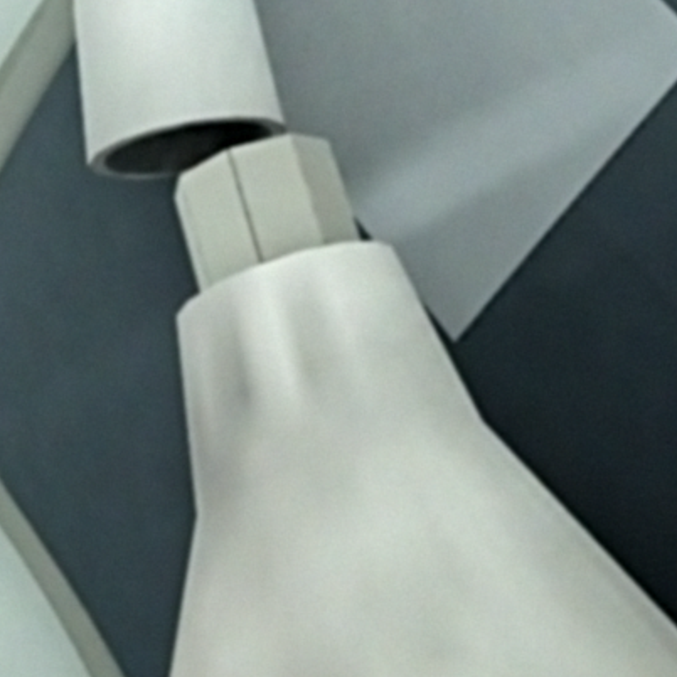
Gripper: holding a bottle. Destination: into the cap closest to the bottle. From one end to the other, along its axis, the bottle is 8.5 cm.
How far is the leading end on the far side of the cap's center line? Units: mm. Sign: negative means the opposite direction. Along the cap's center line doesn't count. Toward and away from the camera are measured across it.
-8.4
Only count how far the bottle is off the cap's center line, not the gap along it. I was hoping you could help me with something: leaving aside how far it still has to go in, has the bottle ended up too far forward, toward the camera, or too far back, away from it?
forward
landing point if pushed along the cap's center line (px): [240, 110]
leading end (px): [251, 169]
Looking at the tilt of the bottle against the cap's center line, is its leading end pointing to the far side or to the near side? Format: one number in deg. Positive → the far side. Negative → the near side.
5
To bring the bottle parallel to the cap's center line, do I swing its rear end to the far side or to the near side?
far side
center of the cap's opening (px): [188, 149]
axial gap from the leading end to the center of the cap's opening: 4.5 mm
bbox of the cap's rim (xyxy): [103, 121, 272, 174]
